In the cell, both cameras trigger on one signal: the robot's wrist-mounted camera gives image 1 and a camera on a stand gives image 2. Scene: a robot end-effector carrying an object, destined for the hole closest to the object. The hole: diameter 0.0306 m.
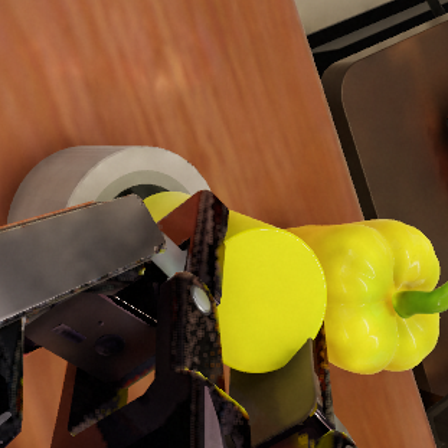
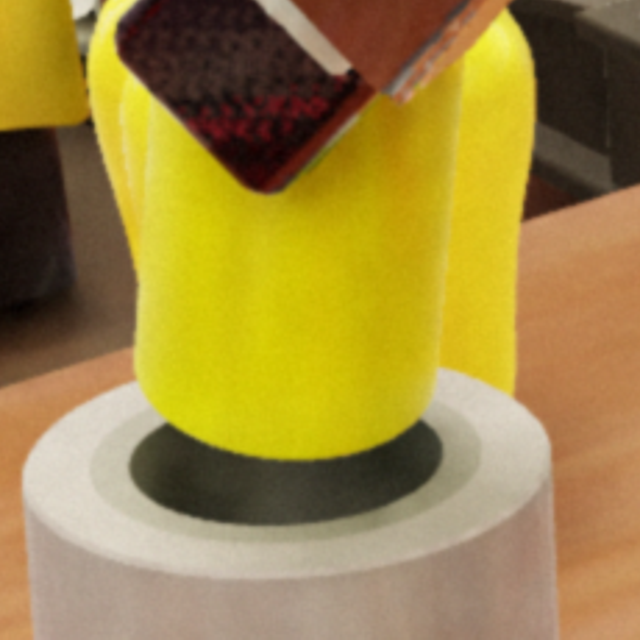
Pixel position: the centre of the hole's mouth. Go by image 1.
(145, 240)
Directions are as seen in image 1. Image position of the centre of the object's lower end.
(169, 246)
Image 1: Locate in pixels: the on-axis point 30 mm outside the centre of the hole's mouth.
(206, 252)
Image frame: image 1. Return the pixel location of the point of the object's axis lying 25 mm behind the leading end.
(203, 265)
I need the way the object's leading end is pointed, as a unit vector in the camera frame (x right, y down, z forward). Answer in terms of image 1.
[-0.30, 0.02, 0.95]
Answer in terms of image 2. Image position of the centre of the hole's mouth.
(285, 458)
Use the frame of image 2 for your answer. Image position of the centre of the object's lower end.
(285, 372)
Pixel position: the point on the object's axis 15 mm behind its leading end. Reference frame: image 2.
(294, 244)
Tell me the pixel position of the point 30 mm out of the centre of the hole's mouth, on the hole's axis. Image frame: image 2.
(268, 172)
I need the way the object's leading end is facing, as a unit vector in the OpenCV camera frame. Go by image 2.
[-0.05, 0.83, 0.55]
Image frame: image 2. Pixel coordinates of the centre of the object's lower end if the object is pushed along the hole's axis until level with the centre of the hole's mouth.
(289, 444)
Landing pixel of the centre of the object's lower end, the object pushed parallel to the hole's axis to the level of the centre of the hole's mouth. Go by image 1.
(155, 243)
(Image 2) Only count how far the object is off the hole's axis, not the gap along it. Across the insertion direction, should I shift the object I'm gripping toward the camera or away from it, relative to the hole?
I should shift it toward the camera.
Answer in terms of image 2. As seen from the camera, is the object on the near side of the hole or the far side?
far
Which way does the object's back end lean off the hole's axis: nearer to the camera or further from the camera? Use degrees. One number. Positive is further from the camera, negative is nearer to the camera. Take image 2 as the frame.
-11
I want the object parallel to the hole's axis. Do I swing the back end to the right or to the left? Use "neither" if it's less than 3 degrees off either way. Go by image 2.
Left
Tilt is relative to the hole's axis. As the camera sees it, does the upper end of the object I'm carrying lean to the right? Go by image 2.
Yes
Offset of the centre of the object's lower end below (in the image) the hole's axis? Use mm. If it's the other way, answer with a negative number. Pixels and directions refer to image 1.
0.3
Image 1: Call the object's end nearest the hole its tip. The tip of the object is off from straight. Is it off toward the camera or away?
away
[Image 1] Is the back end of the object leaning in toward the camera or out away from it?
toward
